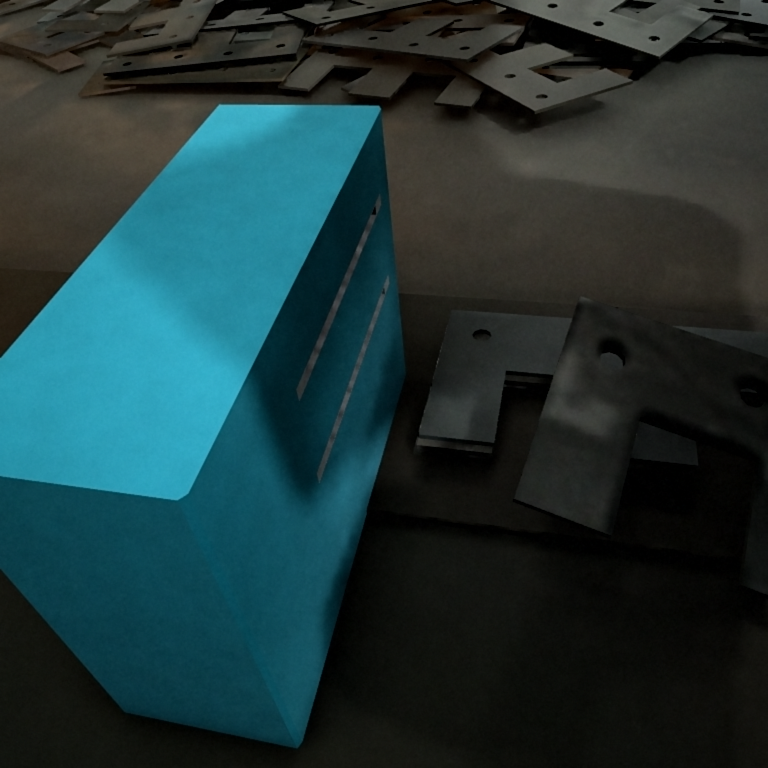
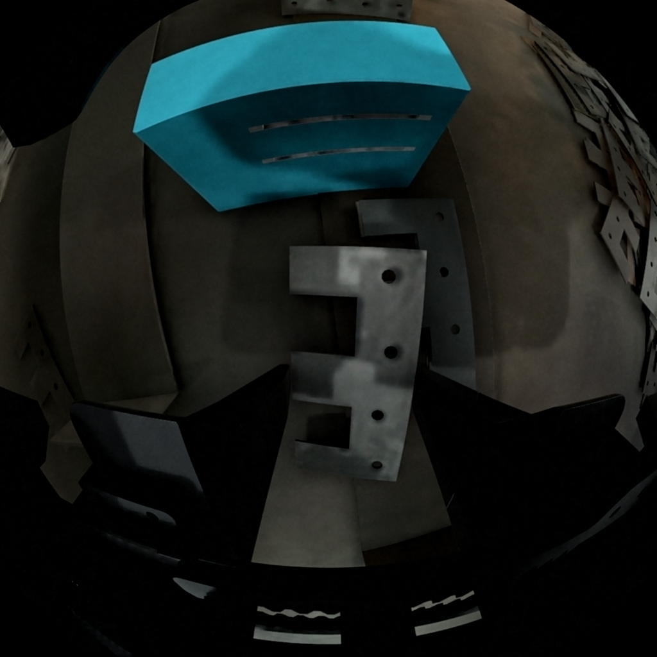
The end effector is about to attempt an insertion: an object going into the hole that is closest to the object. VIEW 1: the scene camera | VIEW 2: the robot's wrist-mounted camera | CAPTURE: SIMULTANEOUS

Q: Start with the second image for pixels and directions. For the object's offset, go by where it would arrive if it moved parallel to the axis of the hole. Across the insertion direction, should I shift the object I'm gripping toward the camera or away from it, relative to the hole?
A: I should shift it toward the camera.
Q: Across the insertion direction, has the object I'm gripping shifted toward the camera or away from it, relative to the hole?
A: It has shifted away from the camera.
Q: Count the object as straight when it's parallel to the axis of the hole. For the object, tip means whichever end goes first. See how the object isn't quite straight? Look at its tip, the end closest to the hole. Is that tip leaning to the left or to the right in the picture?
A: Right
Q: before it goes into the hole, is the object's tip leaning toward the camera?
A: yes
